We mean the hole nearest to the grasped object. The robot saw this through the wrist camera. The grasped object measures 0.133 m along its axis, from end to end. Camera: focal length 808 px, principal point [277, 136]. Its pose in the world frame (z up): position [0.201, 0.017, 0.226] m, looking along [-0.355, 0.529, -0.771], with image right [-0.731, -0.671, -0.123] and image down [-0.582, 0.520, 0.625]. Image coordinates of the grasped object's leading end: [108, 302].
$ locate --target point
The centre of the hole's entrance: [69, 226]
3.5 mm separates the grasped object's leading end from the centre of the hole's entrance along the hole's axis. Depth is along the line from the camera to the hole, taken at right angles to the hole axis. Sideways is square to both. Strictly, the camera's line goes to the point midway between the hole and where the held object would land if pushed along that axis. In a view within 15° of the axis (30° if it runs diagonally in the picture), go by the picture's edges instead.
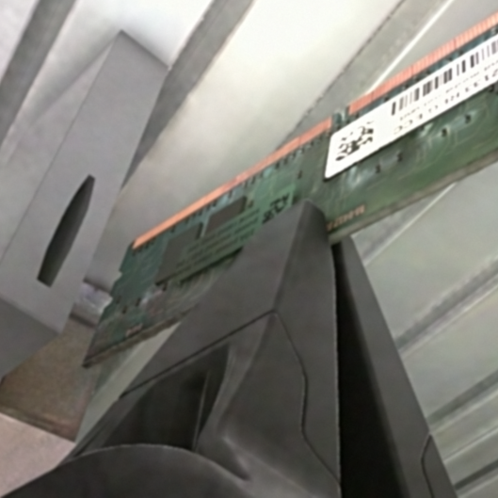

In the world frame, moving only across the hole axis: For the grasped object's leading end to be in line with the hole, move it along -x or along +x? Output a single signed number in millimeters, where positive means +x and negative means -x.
13

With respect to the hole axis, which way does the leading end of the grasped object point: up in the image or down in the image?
Up

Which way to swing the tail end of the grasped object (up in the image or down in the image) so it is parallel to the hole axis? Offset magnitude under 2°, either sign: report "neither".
Up

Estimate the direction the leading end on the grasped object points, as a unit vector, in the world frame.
[0.07, 1.00, -0.04]

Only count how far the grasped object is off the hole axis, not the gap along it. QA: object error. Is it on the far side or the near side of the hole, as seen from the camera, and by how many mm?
Near side, 8 mm

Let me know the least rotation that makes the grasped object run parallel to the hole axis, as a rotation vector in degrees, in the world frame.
[2, 0, 4]

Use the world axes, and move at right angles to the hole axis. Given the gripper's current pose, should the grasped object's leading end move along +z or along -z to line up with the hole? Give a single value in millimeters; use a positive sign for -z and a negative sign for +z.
14

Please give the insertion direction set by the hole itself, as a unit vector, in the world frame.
[0.00, 1.00, 0.00]
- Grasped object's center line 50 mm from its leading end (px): [285, 201]
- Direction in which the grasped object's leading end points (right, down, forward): [-0.71, 0.45, 0.54]
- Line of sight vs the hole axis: 43°
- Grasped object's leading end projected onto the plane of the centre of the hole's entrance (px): [99, 309]
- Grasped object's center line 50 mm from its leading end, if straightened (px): [273, 181]
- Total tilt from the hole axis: 4°
